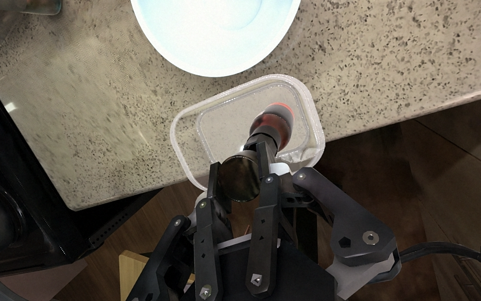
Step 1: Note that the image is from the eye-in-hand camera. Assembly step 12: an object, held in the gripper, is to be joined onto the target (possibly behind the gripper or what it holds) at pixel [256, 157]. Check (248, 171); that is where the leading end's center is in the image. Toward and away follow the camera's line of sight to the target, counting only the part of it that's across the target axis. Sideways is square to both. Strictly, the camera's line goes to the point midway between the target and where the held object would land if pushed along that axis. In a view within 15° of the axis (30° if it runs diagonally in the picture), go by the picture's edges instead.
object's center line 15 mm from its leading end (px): (243, 176)
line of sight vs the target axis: 25°
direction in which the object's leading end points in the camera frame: [0.26, -0.13, 0.96]
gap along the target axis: 17.8 mm
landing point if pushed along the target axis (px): (253, 162)
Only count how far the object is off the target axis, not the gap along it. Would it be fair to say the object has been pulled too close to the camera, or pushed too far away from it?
pushed
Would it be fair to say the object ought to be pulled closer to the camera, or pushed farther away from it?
pulled
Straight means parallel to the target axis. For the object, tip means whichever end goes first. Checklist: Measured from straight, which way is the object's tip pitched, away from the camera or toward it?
The tip is pitched 11° away from the camera.
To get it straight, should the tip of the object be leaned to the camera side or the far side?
Lean it 11° to the camera side.
